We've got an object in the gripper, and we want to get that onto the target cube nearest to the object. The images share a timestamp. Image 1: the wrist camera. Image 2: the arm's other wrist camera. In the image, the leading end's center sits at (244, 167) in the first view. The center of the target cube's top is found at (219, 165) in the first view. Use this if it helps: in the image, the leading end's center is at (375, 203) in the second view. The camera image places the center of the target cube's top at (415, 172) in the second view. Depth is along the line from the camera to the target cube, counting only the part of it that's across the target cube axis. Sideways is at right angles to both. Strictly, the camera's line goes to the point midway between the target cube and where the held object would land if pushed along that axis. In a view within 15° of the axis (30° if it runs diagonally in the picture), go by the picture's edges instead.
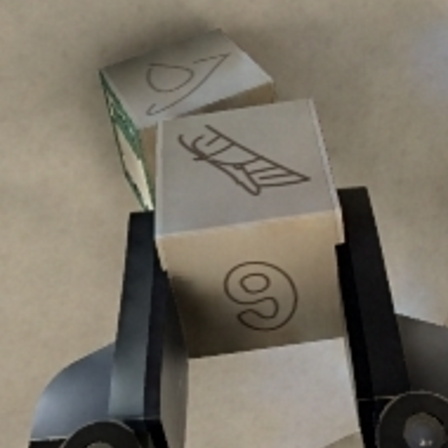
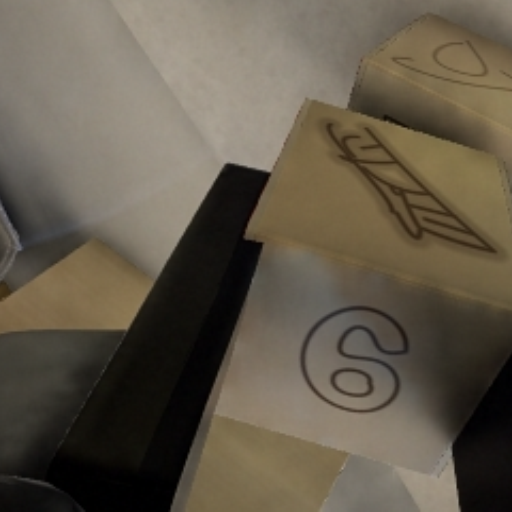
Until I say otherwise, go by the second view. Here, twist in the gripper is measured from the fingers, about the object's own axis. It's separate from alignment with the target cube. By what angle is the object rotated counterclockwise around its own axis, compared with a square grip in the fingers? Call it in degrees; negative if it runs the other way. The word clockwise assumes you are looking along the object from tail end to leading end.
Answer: 1
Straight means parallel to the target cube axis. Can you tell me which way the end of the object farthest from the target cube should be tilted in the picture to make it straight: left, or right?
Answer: Left
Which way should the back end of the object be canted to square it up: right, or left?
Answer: It should be canted left.
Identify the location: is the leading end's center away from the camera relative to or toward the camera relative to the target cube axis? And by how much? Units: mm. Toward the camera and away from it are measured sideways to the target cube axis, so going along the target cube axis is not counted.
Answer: 3.7 mm away
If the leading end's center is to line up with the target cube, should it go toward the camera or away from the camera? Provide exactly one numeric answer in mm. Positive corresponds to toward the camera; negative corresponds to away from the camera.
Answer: 3.7
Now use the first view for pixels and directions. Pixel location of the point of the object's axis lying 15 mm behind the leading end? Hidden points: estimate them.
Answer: (251, 224)
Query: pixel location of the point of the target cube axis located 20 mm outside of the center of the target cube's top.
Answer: (261, 221)
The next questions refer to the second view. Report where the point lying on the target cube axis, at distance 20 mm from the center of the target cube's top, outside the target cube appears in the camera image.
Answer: (359, 245)
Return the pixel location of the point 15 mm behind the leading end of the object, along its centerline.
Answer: (365, 272)
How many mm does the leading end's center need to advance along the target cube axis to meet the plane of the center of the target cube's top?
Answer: 7.8 mm
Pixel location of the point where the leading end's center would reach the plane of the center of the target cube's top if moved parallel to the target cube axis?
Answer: (395, 178)
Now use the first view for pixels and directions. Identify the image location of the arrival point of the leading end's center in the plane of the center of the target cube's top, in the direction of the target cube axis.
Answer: (229, 148)
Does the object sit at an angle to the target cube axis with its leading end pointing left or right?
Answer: Right
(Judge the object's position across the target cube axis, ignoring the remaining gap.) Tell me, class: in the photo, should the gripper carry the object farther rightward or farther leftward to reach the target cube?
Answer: It should carry it farther leftward.
